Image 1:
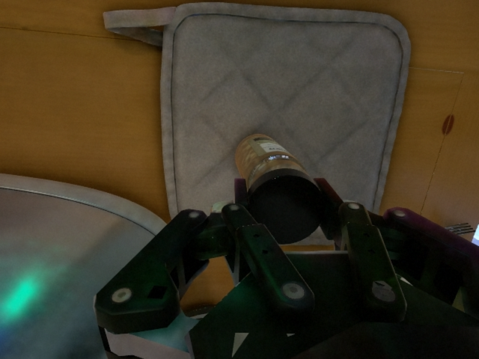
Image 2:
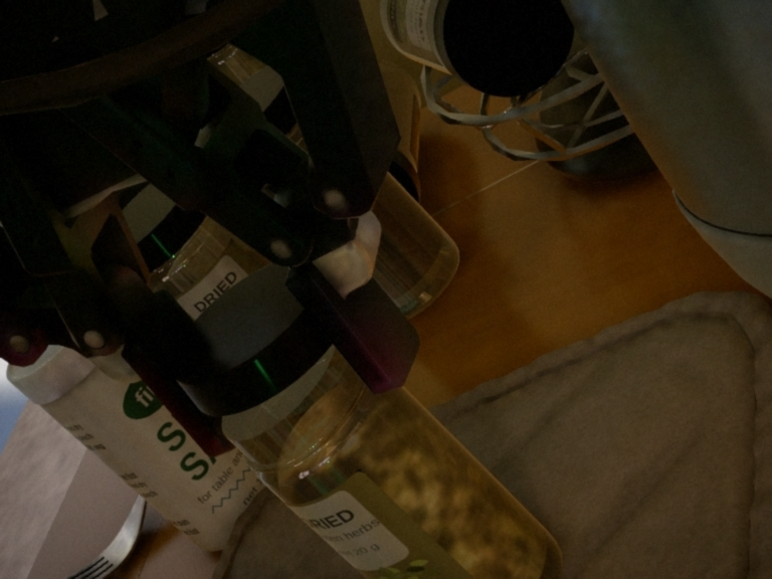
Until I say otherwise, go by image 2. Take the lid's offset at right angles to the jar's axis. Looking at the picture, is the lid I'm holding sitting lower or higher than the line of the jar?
higher

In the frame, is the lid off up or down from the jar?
up

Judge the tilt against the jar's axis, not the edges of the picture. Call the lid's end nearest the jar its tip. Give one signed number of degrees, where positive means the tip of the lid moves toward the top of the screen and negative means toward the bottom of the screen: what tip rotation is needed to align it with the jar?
7

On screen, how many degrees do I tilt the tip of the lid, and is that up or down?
7°, up

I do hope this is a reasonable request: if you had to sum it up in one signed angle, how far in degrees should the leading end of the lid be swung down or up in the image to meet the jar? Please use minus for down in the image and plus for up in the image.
+7°

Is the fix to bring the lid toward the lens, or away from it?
Toward the lens, 2 mm.
